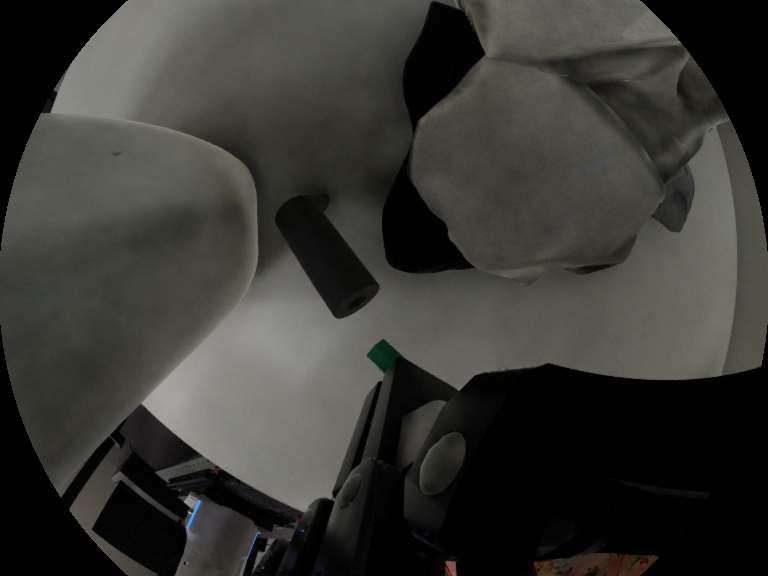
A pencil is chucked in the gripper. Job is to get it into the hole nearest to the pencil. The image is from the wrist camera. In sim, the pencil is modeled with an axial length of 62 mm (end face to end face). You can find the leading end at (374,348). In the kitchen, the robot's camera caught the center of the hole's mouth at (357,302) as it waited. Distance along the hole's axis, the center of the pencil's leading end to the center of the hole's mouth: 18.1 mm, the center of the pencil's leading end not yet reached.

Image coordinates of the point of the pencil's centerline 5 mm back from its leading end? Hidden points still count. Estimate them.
(386,359)

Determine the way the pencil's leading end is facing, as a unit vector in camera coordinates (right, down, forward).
[-0.73, -0.63, 0.29]

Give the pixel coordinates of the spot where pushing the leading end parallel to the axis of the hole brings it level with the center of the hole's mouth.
(342,302)

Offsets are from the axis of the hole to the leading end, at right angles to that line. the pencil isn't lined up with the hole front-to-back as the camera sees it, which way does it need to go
back, away from the camera

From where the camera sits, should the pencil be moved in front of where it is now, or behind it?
behind

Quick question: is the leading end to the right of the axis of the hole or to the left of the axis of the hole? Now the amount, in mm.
left, 4.3 mm

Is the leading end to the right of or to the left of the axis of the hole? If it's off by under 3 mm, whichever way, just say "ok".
left

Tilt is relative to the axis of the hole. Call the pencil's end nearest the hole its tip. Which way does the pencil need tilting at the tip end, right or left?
Right

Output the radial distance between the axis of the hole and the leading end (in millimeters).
10.6 mm
